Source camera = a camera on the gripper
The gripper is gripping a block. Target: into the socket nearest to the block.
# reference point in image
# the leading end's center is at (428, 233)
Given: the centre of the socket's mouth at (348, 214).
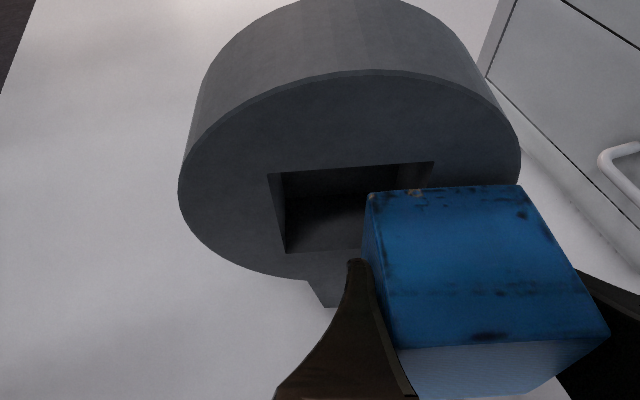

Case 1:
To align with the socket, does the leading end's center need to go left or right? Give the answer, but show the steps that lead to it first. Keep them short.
Leading end at (428, 233), socket at (348, 214)
Gap along the axis ≈ 6.0 mm
Pushed straight in, it lands at (424, 220)
Its miss has a component of 73.5 px right
Scale that way ≈ 2.71 px/mm
Offset = 73.5 / 2.71 = 27.1 mm
=> Left

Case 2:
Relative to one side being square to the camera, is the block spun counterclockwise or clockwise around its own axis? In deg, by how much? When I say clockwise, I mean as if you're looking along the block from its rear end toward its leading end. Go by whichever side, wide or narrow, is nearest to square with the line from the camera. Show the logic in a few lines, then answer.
Across its leading end, its midline runs from (361, 237) to (495, 229)
Square to the camera, that would run from (364, 250) to (499, 214)
So it's rolled about 21° clockwise
=> Clockwise, 21 degrees

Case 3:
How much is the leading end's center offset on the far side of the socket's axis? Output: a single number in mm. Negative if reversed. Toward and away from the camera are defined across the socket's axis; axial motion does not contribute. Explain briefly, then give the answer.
Leading end at (428, 233), socket at (348, 214)
Gap along the axis ≈ 6.0 mm
Pushed straight in, it lands at (424, 220)
Its miss has a component of 20.3 px away from the camera
Scale that way ≈ 1.44 px/mm
Offset = 20.3 / 1.44 = 14.1 mm
=> 14.1

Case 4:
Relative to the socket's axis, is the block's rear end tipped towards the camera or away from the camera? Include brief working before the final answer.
Leading end at (428, 233)
30 mm back along its center line: (453, 309)
If it were straight, that would be at (452, 313)
The difference has a component of 3.1 px towards the camera
At about 1.0 px/mm, that's 3.1 / 1.0 = 3.1 mm
Its rear end leans asin(3.1 / 30) = 6° that way, so its leading end points away from the camera
=> Towards
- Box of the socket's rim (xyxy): [266, 160, 435, 254]
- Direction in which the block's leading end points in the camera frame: [-0.05, -0.73, 0.68]
